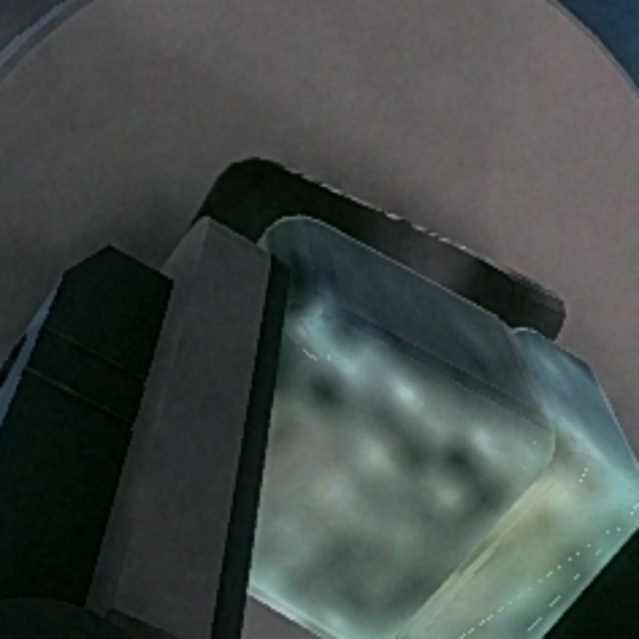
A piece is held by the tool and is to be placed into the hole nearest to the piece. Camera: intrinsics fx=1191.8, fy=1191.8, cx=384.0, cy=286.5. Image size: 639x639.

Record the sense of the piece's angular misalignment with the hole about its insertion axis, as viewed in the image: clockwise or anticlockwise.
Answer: clockwise
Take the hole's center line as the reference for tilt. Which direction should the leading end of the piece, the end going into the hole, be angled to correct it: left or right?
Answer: left
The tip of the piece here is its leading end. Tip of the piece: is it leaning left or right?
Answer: Right.
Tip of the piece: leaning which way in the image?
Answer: Right
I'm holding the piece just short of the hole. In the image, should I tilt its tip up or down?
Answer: Down
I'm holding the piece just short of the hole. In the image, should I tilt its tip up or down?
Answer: Down
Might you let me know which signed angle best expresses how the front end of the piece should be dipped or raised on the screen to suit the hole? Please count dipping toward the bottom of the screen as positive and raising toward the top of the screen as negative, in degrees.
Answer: +13°
